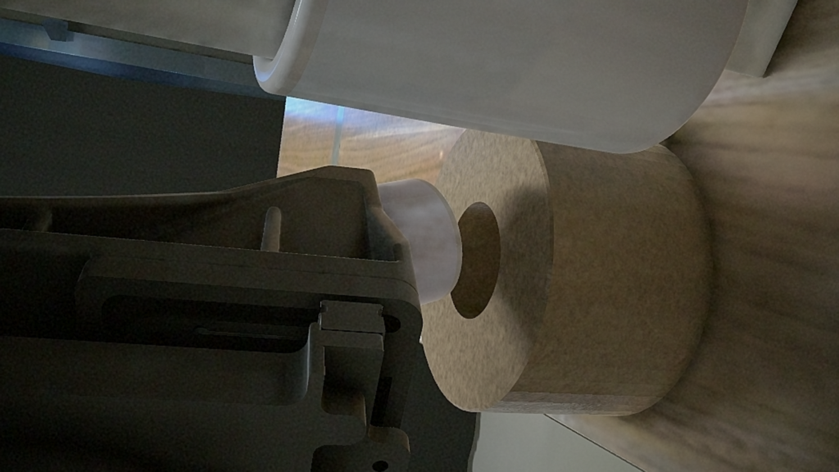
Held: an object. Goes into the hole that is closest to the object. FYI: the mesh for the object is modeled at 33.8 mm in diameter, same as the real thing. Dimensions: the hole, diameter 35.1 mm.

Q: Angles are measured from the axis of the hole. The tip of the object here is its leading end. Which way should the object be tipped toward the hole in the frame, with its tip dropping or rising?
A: dropping
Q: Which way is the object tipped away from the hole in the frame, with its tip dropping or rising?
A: rising
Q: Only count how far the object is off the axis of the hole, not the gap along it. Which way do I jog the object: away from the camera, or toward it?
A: away
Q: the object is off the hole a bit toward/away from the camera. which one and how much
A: toward, 15.3 mm
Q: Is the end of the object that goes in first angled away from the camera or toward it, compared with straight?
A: away
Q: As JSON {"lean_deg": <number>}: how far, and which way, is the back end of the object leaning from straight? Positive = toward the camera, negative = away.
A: {"lean_deg": 14}
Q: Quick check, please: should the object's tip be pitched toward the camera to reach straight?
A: Yes
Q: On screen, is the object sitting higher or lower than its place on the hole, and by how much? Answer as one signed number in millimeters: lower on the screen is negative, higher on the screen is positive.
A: +4.4 mm
